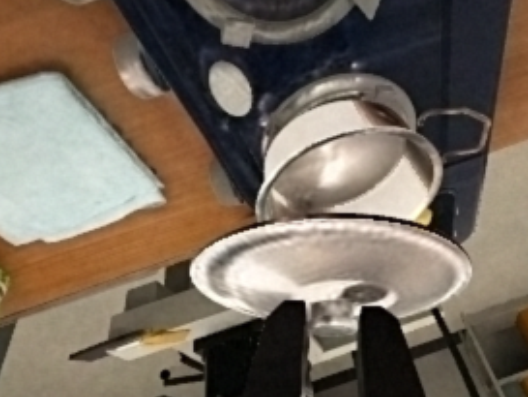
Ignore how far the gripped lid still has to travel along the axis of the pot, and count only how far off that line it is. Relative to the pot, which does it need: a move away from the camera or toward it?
away

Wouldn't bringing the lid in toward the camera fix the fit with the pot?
No

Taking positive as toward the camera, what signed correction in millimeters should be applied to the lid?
-22.2 mm

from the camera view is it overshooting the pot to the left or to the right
to the left

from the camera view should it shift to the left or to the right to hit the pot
to the right

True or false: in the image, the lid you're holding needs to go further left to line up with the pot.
False

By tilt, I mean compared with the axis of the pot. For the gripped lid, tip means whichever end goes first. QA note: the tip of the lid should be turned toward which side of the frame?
Left

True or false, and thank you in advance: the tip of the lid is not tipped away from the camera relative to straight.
True

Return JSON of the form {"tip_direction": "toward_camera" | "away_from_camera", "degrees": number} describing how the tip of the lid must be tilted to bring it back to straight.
{"tip_direction": "away_from_camera", "degrees": 3}

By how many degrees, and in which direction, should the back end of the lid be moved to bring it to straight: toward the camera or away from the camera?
3°, toward the camera
